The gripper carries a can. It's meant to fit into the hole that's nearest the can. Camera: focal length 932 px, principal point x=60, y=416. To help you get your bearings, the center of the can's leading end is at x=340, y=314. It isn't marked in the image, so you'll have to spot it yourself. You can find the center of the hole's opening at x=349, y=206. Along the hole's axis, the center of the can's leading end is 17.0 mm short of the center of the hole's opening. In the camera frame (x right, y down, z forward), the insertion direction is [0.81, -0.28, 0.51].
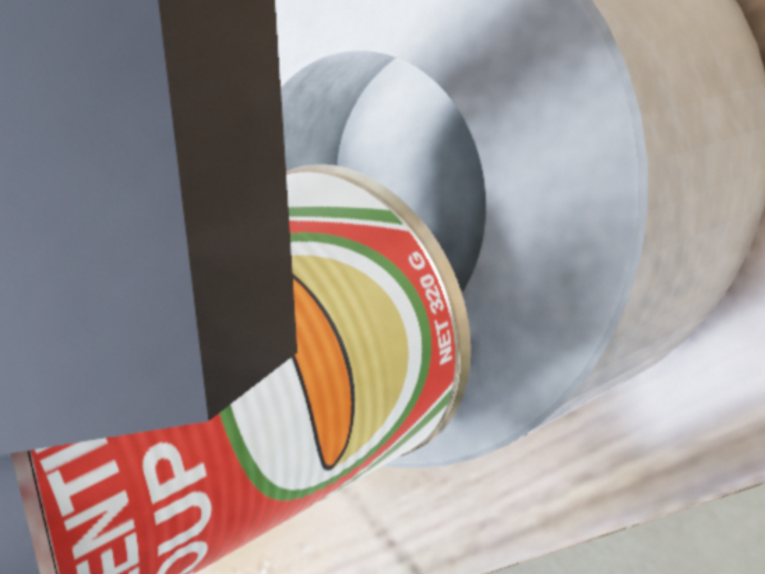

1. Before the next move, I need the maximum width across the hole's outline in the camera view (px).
298
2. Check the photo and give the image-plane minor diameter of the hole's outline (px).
241
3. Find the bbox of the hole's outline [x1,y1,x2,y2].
[243, 51, 485, 347]
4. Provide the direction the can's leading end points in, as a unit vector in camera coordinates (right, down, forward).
[0.84, -0.38, 0.40]
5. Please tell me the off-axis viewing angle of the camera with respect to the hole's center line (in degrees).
39
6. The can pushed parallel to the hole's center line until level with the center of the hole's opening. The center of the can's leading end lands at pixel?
x=388, y=298
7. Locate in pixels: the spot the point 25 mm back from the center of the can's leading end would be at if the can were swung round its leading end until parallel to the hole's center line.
x=261, y=342
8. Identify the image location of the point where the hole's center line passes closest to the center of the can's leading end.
x=299, y=219
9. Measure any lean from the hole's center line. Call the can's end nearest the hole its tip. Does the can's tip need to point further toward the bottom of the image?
Yes
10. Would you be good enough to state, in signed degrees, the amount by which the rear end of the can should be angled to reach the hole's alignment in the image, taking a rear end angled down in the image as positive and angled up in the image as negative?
-5°
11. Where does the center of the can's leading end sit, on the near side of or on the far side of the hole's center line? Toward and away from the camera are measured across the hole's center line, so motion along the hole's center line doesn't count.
near side
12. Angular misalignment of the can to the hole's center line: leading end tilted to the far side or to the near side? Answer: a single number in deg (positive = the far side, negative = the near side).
-7
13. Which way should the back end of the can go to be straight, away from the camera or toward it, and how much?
Toward the camera, 7 degrees.
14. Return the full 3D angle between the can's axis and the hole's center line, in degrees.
9
